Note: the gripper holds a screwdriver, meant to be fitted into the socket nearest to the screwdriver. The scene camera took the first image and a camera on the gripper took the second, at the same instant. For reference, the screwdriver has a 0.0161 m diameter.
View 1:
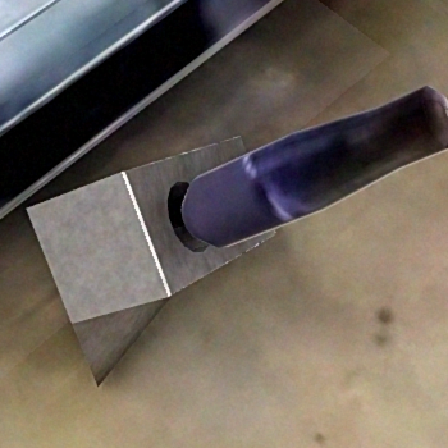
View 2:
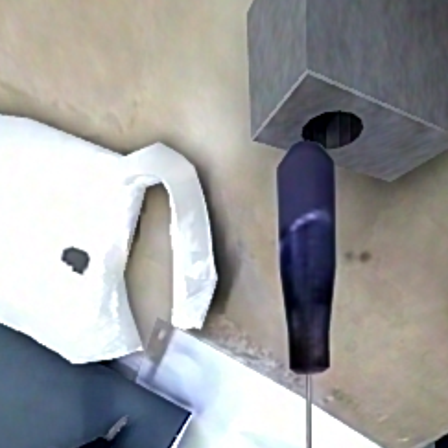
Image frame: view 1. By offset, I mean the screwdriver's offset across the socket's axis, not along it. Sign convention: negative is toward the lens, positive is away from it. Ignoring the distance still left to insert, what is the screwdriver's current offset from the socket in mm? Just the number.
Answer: -8.5
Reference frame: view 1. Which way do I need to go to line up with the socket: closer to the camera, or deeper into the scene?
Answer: Deeper into the scene.
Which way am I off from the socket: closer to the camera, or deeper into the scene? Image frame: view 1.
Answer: Closer to the camera.
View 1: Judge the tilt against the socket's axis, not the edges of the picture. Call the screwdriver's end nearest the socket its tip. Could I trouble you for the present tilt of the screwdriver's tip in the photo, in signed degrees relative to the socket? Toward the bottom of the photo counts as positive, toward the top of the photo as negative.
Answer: +4°
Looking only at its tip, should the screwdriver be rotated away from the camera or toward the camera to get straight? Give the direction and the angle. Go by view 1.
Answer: Toward the camera, 2°
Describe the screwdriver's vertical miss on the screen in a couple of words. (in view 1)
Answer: Too far down
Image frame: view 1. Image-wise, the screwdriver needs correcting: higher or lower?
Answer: Higher
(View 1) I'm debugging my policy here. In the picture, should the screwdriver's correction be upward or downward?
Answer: Upward
